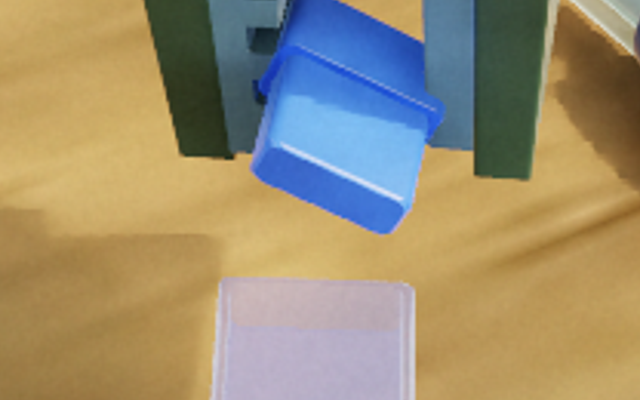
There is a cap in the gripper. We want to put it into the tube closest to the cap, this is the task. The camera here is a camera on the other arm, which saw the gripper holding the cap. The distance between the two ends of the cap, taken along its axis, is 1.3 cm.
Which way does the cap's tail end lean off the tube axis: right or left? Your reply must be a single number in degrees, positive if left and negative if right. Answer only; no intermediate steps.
-8.4
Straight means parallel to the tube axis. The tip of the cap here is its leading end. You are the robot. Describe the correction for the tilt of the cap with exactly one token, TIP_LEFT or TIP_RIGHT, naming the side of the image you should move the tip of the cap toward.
TIP_RIGHT
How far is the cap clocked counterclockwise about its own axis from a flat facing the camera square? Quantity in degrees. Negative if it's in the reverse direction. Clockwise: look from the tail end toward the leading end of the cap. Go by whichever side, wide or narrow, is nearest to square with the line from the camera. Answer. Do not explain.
15.0
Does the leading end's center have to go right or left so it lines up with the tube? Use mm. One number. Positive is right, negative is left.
-1
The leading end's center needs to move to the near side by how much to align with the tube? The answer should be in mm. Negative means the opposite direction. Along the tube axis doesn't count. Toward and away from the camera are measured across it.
0
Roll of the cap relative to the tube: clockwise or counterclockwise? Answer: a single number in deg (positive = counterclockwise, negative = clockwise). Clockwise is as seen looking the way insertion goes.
22.7
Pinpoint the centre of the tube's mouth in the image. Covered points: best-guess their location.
(316, 307)
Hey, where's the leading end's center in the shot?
(329, 191)
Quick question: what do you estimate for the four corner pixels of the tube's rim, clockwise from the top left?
(229, 280), (404, 287), (400, 332), (230, 326)
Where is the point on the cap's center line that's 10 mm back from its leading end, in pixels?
(357, 73)
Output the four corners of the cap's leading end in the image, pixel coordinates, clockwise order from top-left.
(267, 138), (415, 206), (388, 242), (244, 177)
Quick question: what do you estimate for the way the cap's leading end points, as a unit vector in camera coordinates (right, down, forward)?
[-0.16, 0.83, -0.54]
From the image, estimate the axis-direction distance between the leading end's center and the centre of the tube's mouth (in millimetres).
9
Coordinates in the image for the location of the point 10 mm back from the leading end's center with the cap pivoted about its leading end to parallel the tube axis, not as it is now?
(333, 71)
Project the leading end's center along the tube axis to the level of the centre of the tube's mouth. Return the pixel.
(326, 306)
